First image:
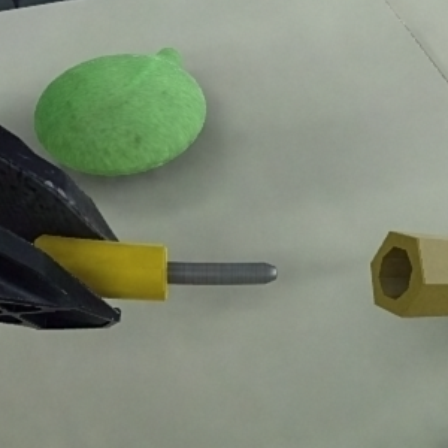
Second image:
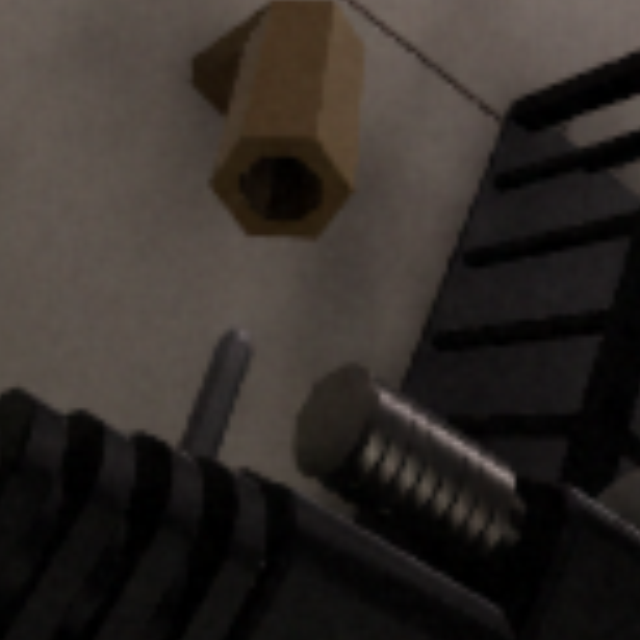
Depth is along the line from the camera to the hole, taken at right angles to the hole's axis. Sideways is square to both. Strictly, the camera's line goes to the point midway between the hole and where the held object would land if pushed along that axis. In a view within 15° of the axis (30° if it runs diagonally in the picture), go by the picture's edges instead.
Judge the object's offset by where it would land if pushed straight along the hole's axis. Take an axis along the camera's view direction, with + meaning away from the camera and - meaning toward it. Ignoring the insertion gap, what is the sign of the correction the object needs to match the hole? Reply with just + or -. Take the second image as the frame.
-
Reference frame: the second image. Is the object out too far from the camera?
Yes
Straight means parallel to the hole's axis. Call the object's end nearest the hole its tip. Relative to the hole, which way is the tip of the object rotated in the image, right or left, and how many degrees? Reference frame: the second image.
Right, 8.1 degrees
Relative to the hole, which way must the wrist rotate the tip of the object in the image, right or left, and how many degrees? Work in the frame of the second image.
Left, 8.1 degrees
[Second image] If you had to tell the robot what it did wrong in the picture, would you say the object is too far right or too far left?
I'd say it's too far left.
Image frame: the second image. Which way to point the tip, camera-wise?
Away from the camera.
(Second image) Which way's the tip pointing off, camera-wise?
Toward the camera.
